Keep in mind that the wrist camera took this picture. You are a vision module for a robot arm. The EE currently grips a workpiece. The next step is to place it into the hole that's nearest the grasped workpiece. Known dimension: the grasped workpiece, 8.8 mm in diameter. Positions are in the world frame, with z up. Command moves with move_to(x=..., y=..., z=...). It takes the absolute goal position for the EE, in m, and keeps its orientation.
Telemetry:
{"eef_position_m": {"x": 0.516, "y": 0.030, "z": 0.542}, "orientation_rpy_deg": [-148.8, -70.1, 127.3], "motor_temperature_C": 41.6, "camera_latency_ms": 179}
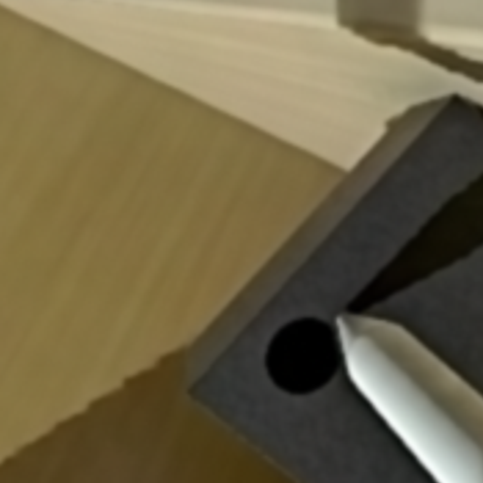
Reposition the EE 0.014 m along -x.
move_to(x=0.502, y=0.030, z=0.542)
